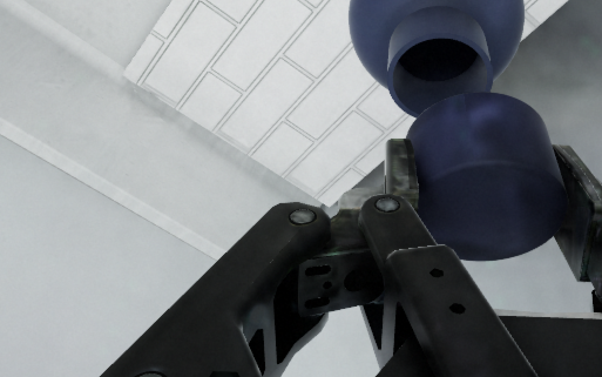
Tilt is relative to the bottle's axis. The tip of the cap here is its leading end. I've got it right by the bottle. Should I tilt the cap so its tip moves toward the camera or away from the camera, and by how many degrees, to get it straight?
Tip away from the camera, 7°

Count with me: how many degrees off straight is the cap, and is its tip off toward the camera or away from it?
7 degrees, toward the camera.

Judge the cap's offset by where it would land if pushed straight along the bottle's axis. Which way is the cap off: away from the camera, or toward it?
away

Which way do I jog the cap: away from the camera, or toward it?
toward

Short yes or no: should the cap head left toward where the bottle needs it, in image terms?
Yes

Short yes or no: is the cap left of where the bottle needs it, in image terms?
No
